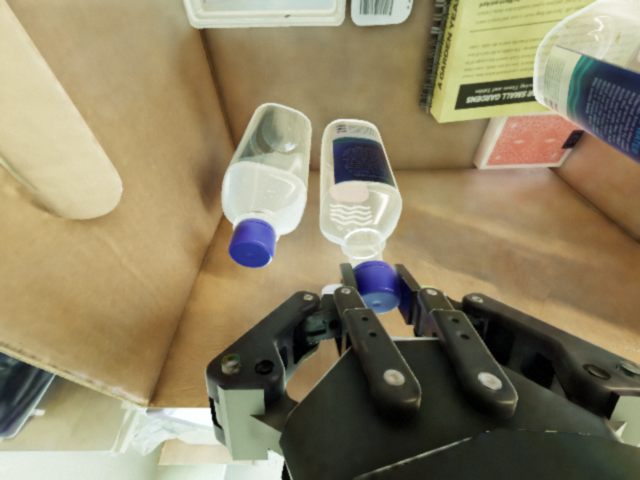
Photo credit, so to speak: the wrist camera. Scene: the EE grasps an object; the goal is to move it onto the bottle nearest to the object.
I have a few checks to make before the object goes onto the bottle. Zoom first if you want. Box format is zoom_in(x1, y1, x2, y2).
zoom_in(330, 210, 450, 330)
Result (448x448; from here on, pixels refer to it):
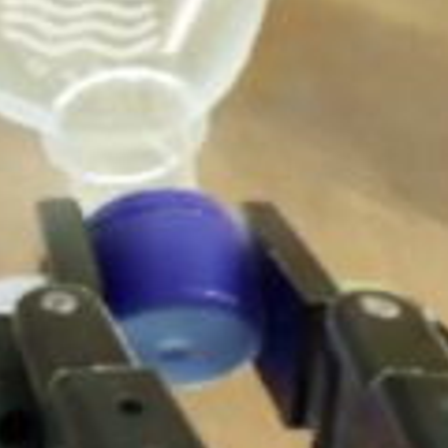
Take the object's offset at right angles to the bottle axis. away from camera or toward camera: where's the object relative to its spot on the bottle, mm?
toward camera, 7 mm
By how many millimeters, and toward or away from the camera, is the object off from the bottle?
7 mm toward the camera.
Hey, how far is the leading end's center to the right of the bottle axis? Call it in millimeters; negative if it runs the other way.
3
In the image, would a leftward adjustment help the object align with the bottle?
Yes
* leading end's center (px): [156, 238]
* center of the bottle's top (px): [134, 202]
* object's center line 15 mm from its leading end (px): [167, 312]
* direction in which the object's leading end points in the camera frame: [0.02, -0.71, 0.70]
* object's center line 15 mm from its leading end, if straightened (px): [168, 313]
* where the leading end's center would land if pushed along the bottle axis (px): [146, 178]
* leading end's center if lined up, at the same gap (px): [143, 261]
